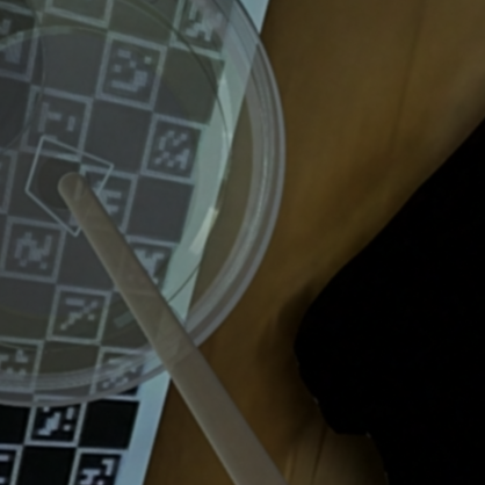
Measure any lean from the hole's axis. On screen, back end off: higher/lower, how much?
Lower, 5.2°

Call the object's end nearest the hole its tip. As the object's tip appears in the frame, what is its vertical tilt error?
Tip tilted up

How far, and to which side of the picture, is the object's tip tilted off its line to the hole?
4.0° to the right

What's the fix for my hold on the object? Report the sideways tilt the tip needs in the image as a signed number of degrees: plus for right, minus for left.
-4.0°

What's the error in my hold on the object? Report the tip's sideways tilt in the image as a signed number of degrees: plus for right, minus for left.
4.0°
